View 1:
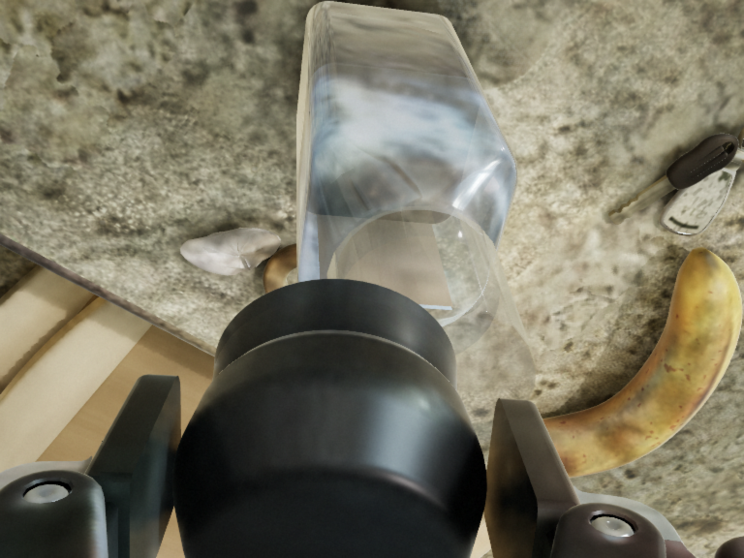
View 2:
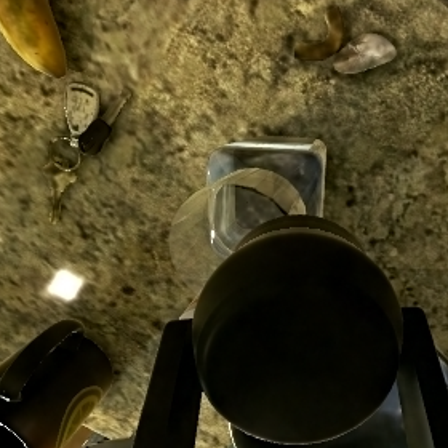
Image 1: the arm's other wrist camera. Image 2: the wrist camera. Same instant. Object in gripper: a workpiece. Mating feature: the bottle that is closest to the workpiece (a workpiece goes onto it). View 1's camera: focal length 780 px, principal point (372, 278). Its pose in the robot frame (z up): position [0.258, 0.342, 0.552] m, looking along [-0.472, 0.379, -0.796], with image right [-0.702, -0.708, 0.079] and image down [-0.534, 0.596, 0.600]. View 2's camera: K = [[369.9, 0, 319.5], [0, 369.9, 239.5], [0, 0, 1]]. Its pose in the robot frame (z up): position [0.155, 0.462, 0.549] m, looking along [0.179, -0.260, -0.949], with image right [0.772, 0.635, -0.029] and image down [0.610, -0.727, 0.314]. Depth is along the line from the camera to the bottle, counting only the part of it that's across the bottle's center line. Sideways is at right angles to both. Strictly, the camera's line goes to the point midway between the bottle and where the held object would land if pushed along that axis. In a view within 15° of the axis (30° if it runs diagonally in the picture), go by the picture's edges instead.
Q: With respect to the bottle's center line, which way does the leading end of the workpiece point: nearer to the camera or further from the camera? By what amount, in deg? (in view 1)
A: 1.2 deg further
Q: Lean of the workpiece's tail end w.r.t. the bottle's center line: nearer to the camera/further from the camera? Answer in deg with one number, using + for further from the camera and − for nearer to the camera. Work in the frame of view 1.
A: -1.2
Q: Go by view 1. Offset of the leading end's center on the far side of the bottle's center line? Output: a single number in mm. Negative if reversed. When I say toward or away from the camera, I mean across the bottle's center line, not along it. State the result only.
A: -14.2
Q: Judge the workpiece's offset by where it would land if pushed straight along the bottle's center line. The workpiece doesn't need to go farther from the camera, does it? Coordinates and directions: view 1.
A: Yes, it does.
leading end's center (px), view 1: (336, 374)
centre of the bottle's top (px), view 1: (435, 391)
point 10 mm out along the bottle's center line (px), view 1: (442, 426)
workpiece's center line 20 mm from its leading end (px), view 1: (332, 452)
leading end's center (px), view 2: (299, 285)
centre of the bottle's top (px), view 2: (233, 250)
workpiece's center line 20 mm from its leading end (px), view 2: (299, 317)
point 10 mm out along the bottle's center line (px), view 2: (225, 261)
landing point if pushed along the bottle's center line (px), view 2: (301, 278)
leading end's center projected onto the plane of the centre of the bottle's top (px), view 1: (334, 355)
